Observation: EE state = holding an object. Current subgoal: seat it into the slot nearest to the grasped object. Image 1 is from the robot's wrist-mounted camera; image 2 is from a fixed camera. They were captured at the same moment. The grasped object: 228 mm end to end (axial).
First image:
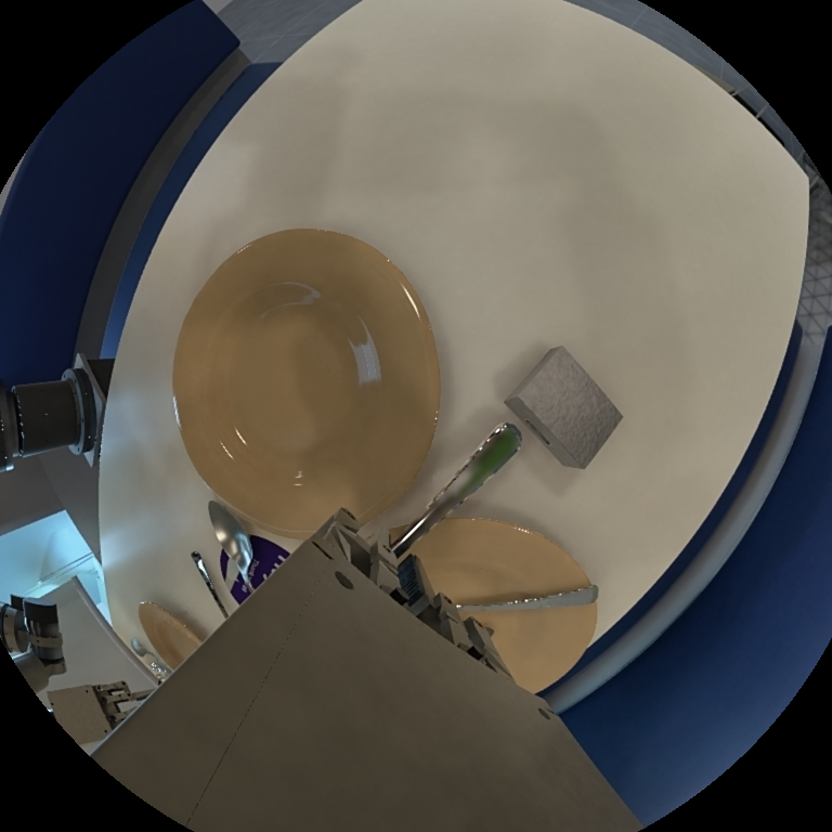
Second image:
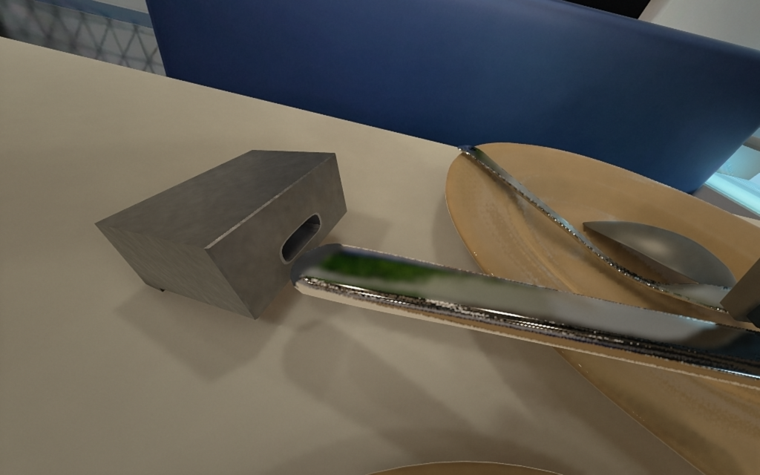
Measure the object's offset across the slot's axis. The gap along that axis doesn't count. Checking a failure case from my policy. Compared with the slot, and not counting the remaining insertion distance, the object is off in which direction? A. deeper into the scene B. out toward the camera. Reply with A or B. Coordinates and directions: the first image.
B
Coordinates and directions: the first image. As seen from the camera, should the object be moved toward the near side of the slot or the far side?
far
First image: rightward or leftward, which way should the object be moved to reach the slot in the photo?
rightward
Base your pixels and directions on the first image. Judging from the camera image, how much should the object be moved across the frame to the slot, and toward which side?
11.1 mm toward the right
